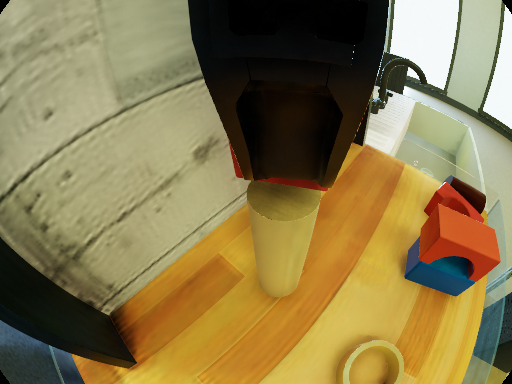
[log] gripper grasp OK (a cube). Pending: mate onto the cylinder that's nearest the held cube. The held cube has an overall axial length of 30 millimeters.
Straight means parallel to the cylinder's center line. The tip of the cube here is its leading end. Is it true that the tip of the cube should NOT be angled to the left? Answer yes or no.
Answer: no

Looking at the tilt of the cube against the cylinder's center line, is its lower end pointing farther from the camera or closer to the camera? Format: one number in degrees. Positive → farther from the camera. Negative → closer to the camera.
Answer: 1

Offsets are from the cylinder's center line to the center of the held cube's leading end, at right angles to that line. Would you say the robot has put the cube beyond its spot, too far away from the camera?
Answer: Yes

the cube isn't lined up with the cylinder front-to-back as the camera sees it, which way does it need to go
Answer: forward, toward the camera

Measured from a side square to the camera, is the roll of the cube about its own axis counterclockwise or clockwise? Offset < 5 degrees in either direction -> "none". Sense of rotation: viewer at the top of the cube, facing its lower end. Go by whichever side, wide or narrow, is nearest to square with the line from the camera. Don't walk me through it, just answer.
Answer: Clockwise

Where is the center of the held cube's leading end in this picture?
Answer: (289, 157)

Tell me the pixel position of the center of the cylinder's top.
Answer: (283, 191)

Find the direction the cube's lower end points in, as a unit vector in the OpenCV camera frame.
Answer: [0.10, 0.69, 0.71]

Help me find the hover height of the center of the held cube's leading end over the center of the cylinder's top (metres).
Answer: 0.0140 m

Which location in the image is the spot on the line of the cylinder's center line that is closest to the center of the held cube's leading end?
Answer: (285, 162)

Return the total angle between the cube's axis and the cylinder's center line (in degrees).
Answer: 2 degrees
